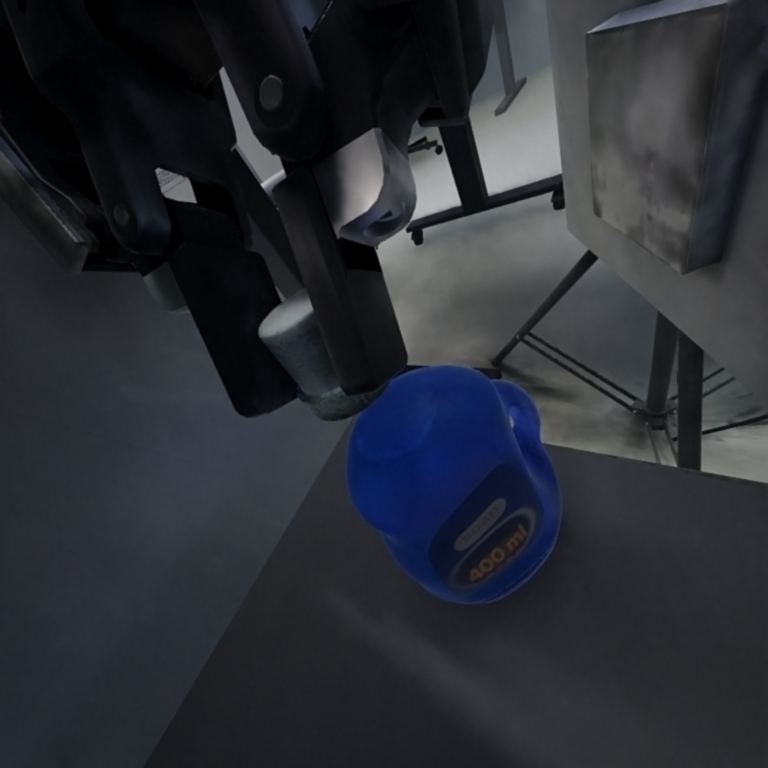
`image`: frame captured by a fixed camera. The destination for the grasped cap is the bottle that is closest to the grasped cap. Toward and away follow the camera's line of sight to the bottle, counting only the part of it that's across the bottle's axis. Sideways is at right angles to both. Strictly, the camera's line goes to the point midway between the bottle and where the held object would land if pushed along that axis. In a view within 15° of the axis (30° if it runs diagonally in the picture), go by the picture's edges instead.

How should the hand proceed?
Swing the grasped cap's back end 3° nearer to the camera, pivoting on its lower end. Move the grasped cap 7.7 mm to the right and 5.4 mm nearer to the camera. Then guide it straight on.
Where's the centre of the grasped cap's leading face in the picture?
(352, 383)
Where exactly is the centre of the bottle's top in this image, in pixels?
(398, 396)
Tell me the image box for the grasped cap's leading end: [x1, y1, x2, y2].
[312, 350, 395, 422]
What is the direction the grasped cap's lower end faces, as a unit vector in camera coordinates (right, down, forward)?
[0.46, 0.67, 0.58]
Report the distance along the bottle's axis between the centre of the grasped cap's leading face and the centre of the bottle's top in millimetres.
8.6 mm
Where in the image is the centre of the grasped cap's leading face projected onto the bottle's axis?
(383, 375)
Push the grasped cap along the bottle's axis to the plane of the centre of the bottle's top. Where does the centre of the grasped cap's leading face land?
(368, 402)
